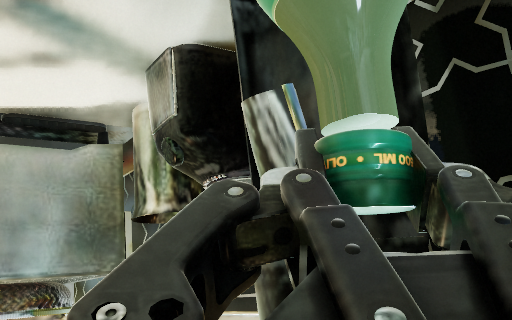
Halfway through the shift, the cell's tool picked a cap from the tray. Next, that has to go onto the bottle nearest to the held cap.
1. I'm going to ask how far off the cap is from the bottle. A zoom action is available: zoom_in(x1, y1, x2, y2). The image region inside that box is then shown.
zoom_in(280, 110, 450, 280)
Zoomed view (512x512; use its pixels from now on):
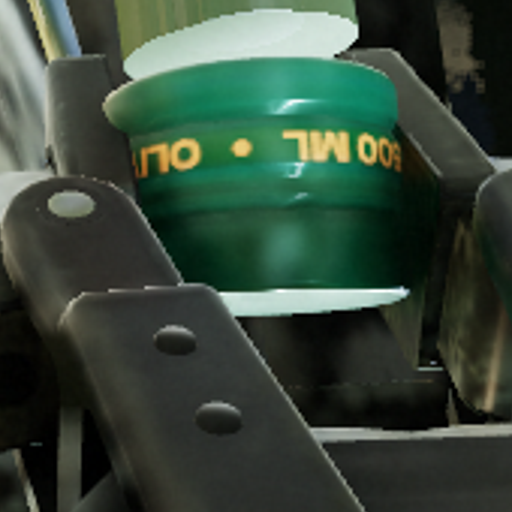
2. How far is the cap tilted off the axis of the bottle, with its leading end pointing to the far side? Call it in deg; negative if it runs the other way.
-1.5
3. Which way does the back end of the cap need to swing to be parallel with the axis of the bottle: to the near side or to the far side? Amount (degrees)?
Near side, 1.5 degrees
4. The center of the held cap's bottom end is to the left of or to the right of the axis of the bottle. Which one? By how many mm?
Left, 0.1 mm
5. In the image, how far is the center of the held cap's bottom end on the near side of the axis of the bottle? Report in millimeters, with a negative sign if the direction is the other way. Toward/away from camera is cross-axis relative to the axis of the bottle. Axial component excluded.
-0.3
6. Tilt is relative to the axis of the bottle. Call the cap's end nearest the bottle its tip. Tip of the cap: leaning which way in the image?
Right
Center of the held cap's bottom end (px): (244, 91)
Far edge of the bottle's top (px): (243, 82)
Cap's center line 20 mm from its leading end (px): (257, 274)
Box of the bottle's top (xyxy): [123, 11, 358, 86]
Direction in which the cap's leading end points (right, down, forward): [-0.02, -0.98, 0.20]
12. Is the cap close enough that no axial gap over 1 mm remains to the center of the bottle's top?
No
